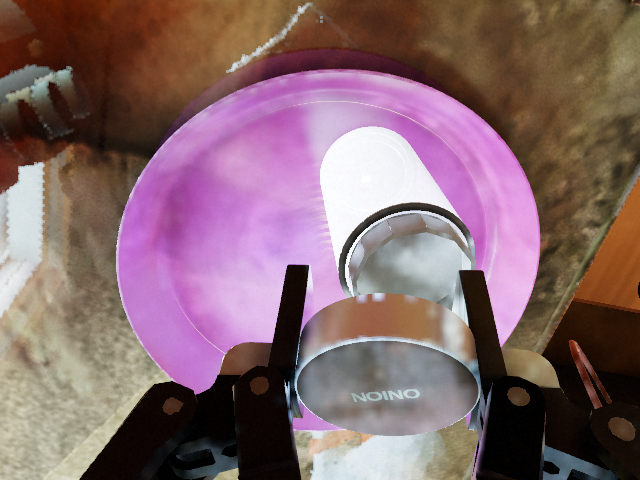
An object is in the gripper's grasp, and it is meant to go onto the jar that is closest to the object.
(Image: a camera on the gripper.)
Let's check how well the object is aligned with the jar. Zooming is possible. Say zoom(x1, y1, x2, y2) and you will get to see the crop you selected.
zoom(110, 100, 480, 470)
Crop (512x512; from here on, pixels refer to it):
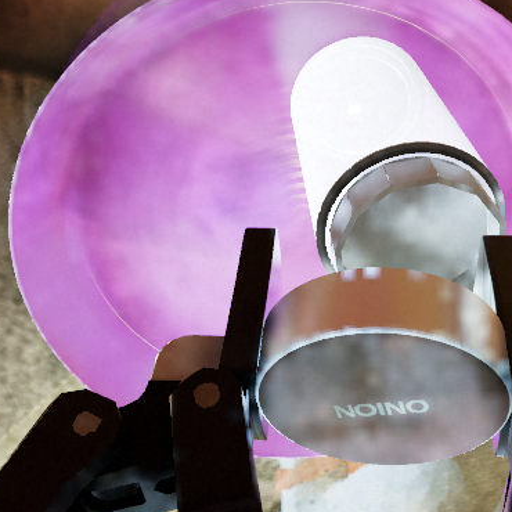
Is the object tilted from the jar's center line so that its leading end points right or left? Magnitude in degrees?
14° right
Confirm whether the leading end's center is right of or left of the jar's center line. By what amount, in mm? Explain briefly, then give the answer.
Leading end at (381, 344), jar at (421, 255)
Gap along the axis ≈ 26.7 mm
Pushed straight on, it lands at (358, 262)
Its miss has a component of 61.4 px left
Scale that way ≈ 4.72 px/mm
Offset = 61.4 / 4.72 = 13.0 mm
=> 13.0 mm left
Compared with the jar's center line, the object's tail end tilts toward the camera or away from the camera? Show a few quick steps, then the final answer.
Leading end at (381, 344)
10 mm back along its center line: (381, 393)
If it were straight, that would be at (392, 383)
The difference has a component of 8.5 px away from the camera
At about 4.36 px/mm, that's 8.5 / 4.36 = 1.9 mm
Its tail end leans asin(1.9 / 10) = 11° that way, so its leading end points toward the camera
=> Away
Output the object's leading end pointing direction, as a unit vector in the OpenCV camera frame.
[0.09, -0.69, 0.72]
